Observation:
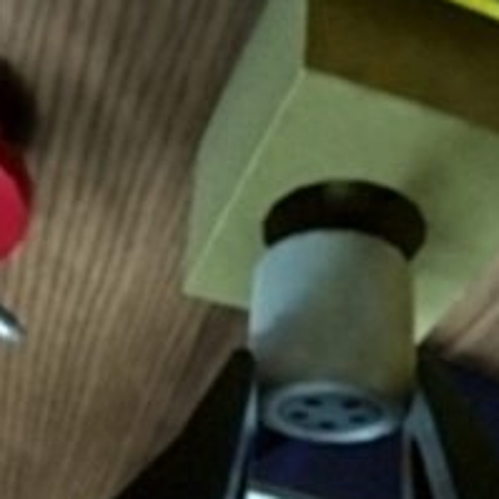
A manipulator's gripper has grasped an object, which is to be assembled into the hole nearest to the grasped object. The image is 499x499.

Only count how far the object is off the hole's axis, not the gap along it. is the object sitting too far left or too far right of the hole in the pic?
too far left
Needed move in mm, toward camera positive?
7 mm
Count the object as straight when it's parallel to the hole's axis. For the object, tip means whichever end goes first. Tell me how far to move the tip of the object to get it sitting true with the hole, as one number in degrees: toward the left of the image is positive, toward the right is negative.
2°
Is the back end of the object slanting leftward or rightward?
It slants leftward.
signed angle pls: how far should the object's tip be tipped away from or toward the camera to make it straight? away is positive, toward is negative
+5°
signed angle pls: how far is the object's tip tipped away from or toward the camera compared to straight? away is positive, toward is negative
-5°
